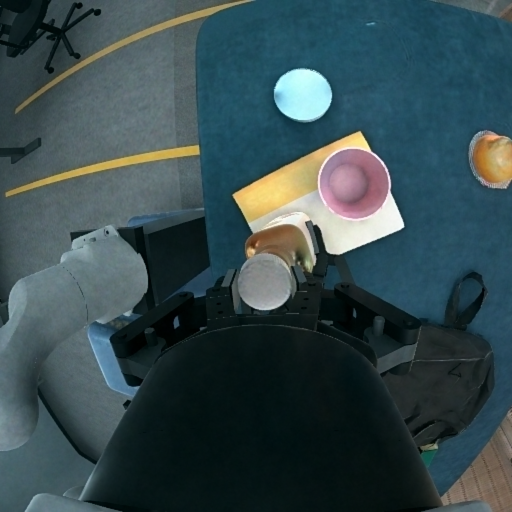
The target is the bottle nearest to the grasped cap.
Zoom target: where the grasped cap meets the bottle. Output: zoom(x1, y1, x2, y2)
zoom(220, 230, 320, 330)
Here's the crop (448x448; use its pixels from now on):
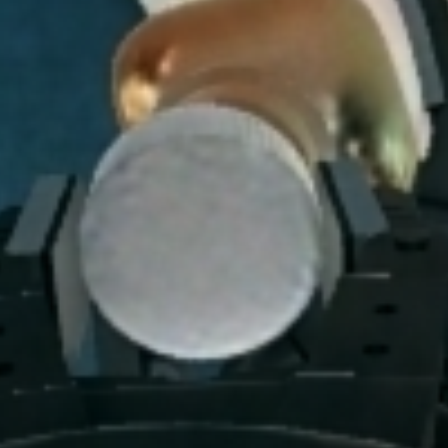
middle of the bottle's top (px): (223,181)
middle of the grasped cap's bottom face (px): (201,214)
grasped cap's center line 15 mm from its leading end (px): (201,247)
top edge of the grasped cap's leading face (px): (203,103)
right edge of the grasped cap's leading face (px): (316,215)
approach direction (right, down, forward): [0.25, -0.26, 0.93]
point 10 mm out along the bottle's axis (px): (212,199)
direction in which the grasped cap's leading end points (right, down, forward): [0.03, -0.27, 0.96]
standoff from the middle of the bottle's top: 18 mm

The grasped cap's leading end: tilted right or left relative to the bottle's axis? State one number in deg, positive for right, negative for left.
-12
